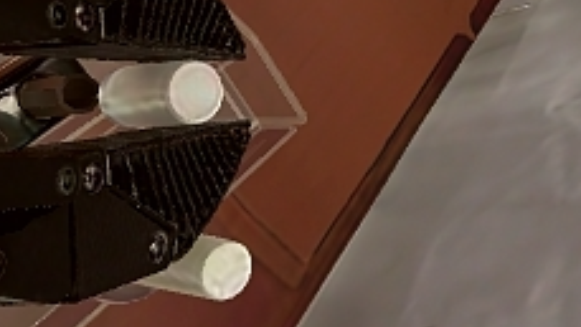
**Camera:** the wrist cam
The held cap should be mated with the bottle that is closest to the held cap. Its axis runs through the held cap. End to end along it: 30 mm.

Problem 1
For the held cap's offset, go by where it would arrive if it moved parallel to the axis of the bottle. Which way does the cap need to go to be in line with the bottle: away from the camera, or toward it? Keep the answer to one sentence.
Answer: It needs to go toward the camera.
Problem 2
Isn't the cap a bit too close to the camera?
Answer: No
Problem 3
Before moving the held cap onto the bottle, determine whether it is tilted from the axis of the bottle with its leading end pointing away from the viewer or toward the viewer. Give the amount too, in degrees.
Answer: 5 deg toward
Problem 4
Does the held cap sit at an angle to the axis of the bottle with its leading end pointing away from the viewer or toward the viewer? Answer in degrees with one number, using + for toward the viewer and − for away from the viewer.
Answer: +5
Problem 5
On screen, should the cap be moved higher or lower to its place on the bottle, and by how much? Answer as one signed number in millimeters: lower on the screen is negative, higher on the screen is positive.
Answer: +2.1 mm
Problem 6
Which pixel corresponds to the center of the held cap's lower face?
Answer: [129, 96]
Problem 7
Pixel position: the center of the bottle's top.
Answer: [79, 93]
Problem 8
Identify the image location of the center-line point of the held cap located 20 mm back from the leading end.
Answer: [172, 93]
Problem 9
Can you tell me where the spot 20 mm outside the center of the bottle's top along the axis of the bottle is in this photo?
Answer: [110, 90]
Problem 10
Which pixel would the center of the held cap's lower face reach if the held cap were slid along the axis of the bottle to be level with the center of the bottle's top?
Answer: [92, 99]
